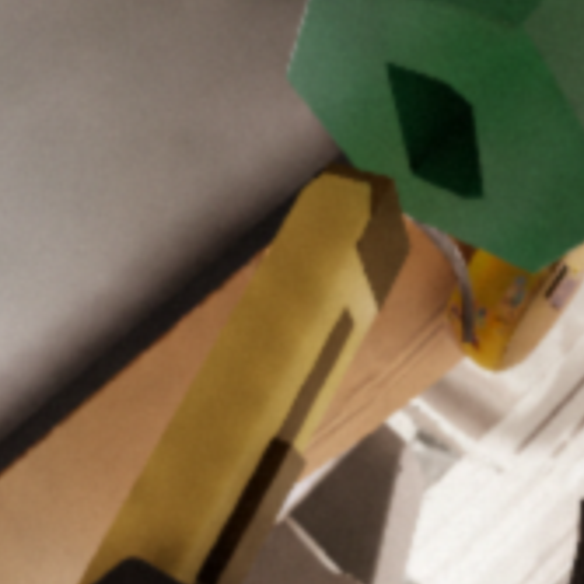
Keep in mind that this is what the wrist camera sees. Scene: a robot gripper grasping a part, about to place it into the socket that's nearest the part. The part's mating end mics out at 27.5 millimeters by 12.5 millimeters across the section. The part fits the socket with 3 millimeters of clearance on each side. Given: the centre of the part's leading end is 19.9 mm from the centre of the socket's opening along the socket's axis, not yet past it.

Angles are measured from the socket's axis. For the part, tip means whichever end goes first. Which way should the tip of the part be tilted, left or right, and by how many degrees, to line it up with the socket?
Right, 9 degrees
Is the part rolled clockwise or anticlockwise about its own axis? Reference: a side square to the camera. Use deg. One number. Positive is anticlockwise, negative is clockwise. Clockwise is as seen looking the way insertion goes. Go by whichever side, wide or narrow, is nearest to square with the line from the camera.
26
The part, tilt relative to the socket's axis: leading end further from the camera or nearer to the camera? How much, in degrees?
5 deg further
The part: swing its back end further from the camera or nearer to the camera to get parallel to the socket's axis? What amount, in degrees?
5 deg further
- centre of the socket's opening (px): [438, 137]
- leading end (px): [372, 206]
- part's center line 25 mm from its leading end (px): [310, 321]
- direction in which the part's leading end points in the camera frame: [0.44, -0.77, 0.46]
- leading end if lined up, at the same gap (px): [379, 211]
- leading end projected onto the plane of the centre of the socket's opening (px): [430, 133]
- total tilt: 11 deg
